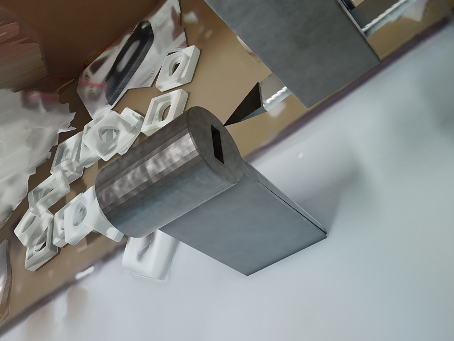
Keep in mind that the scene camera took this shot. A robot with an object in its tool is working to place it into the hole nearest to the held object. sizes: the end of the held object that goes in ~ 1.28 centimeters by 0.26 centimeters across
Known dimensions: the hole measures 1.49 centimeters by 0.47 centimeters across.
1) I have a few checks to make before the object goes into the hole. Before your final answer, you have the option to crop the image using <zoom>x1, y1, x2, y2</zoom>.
<zoom>160, 80, 280, 200</zoom>
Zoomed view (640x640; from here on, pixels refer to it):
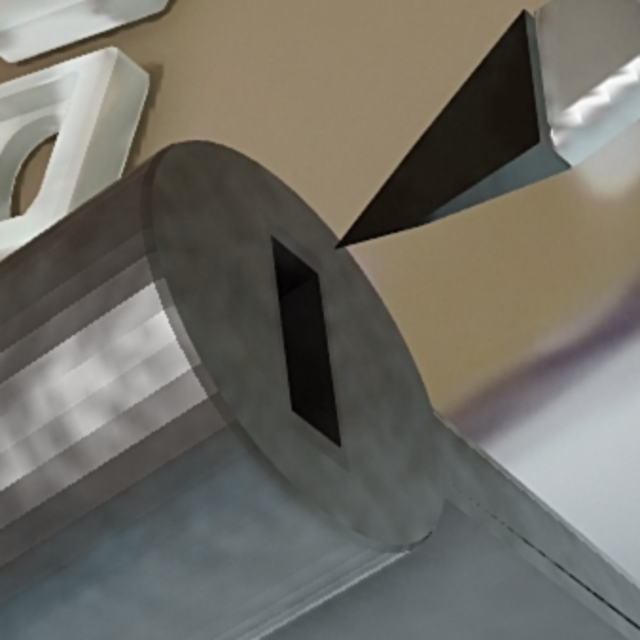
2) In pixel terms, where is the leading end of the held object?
(332, 250)
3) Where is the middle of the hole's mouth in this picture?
(305, 339)
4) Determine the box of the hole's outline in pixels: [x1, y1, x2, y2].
[270, 234, 341, 449]
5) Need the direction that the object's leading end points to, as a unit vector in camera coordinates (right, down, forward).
[-0.72, 0.51, 0.47]
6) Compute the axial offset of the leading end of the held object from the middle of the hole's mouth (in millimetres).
4.6 mm
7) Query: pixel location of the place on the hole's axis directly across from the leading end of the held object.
(364, 302)
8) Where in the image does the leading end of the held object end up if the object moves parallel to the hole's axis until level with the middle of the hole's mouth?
(274, 288)
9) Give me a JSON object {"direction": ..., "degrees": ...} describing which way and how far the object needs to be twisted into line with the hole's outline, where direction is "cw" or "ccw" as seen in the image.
{"direction": "ccw", "degrees": 6}
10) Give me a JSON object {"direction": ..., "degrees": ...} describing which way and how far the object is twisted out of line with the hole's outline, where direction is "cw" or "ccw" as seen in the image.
{"direction": "cw", "degrees": 6}
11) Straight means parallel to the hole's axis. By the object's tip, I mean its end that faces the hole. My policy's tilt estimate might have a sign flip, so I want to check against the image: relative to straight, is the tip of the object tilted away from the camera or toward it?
The tip is tilted away from the camera.
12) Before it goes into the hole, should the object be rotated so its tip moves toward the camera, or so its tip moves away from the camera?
It should be rotated so its tip moves toward the camera.
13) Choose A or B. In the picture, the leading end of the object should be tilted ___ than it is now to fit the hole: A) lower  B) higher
B
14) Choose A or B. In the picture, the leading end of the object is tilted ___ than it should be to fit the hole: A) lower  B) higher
A
